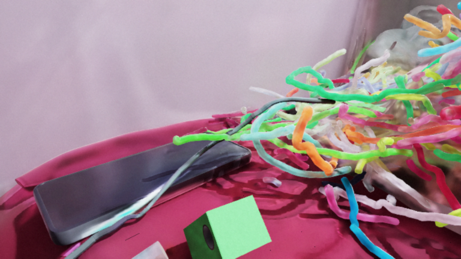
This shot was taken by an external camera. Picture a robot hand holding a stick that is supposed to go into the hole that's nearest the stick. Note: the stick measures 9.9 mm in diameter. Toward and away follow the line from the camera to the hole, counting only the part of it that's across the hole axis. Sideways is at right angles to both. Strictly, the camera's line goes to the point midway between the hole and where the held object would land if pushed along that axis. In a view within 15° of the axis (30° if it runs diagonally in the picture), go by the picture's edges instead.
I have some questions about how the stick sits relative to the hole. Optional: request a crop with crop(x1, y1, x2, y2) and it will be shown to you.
crop(120, 159, 220, 259)
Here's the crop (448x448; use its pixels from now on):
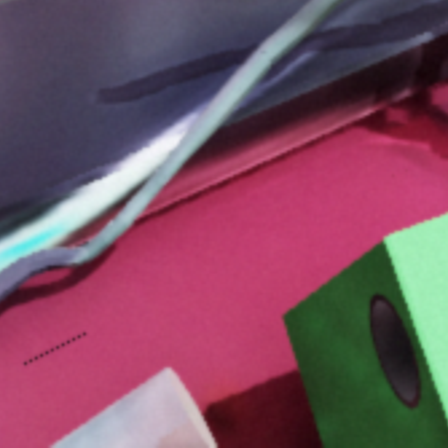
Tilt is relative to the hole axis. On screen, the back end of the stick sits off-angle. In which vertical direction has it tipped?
Down
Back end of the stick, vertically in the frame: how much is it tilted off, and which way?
13°, down
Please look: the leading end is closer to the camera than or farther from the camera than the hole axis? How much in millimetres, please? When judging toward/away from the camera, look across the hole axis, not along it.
2.3 mm farther
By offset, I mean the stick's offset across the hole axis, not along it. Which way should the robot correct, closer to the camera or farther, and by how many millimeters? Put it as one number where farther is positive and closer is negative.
-2.3 mm
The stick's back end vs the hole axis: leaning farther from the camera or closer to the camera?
farther
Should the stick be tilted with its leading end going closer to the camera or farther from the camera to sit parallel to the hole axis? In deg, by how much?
16° farther
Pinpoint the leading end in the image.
[192, 410]
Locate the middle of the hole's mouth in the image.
[394, 350]
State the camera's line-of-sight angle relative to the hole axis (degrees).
72
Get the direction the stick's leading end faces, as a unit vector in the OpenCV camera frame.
[0.82, -0.50, 0.29]
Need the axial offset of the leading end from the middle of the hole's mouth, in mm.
21.3
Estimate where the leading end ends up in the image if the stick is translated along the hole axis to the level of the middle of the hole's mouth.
[381, 333]
